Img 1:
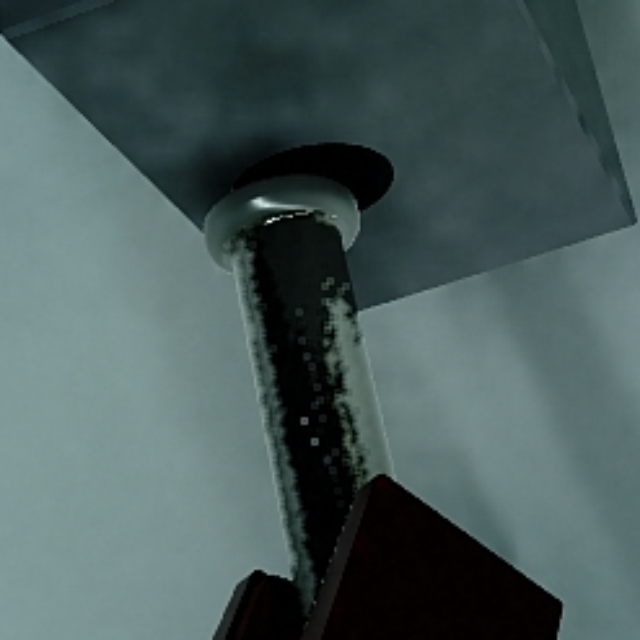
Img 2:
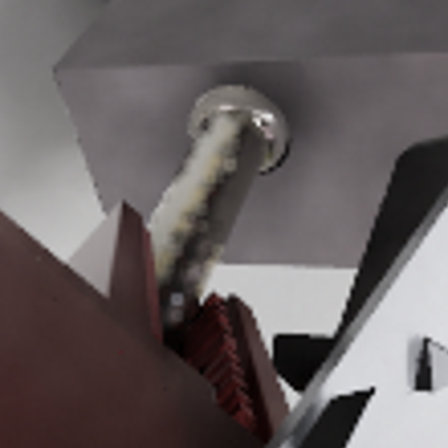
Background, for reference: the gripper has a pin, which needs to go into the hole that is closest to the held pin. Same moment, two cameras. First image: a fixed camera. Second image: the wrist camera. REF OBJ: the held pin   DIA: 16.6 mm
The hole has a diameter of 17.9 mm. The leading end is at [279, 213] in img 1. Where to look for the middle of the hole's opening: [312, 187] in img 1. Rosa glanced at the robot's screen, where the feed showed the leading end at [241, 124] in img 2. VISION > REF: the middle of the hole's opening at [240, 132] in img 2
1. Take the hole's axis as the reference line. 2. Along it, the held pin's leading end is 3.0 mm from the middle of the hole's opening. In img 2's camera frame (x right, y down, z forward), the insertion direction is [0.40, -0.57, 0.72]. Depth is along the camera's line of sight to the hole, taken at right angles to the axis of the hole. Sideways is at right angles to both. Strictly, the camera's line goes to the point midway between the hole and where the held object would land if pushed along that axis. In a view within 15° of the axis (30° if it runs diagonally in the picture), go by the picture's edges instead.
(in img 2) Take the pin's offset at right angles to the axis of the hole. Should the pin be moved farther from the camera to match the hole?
Yes
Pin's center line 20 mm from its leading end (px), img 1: [313, 378]
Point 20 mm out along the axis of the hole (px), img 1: [343, 354]
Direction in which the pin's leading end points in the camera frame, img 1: [-0.20, -0.82, 0.53]
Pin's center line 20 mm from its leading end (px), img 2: [205, 198]
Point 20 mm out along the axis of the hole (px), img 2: [199, 201]
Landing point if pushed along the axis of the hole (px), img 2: [247, 115]
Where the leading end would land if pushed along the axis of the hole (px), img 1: [274, 189]
